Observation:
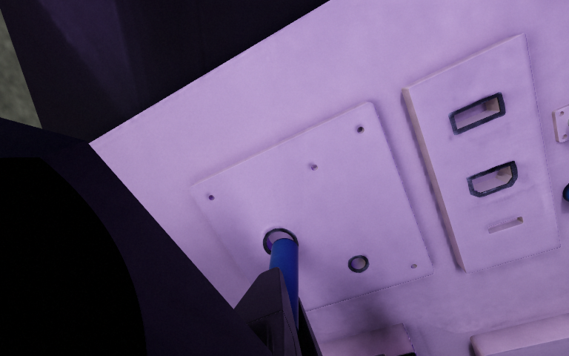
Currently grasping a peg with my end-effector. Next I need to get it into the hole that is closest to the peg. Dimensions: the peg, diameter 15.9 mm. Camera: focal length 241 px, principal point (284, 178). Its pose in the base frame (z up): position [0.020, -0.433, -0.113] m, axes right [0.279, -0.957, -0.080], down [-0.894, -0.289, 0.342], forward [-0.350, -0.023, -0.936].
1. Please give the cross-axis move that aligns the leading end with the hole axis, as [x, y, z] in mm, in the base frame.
[-0.6, 3.2, 0.0]
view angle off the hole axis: 35.7 degrees
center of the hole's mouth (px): (280, 243)
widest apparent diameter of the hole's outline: 28 px
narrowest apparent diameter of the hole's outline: 24 px
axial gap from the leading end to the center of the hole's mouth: 3.5 mm
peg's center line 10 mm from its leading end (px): (284, 260)

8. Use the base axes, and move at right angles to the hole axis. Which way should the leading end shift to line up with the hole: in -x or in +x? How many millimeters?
0.6 mm -x

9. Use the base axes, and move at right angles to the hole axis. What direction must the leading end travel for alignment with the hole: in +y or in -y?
+y

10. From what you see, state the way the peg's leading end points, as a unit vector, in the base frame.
[0.10, 0.06, -0.99]
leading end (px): (285, 247)
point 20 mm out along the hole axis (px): (276, 266)
